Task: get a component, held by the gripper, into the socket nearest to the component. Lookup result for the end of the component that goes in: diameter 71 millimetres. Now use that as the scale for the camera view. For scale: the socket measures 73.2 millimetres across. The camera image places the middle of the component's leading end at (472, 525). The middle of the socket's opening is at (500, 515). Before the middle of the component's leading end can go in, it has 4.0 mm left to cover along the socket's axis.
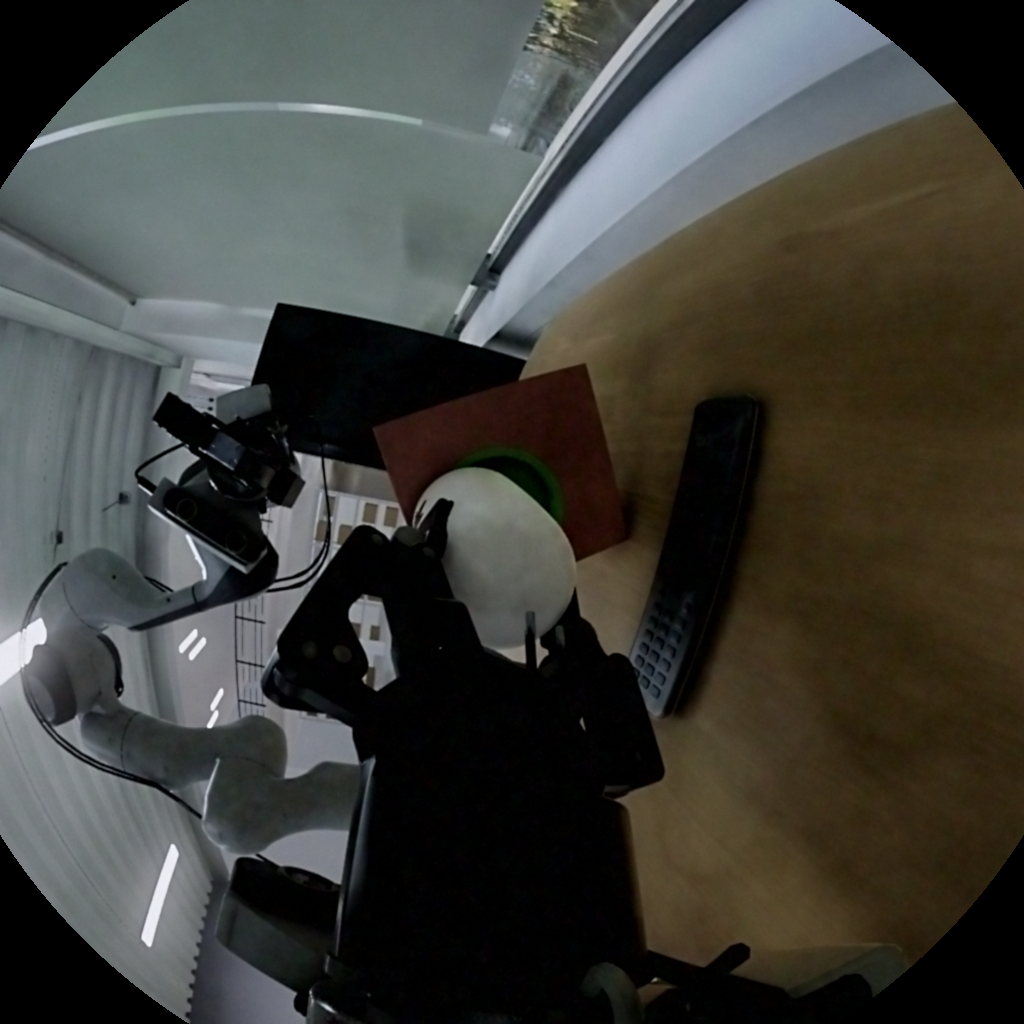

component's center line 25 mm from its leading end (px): (478, 538)
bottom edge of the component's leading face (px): (473, 578)
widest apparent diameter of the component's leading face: 116 px
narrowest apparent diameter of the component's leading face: 110 px
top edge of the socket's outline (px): (500, 456)
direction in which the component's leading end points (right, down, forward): [-0.23, -0.25, 0.94]
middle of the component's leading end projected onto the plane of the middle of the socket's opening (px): (470, 523)

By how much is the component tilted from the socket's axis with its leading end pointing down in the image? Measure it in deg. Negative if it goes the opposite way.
-2

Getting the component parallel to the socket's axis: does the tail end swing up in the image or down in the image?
up

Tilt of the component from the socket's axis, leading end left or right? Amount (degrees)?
2° right

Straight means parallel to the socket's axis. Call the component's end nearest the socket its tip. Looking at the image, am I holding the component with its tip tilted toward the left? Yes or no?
No

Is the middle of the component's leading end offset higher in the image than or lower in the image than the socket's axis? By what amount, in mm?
4.1 mm lower
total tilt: 3°
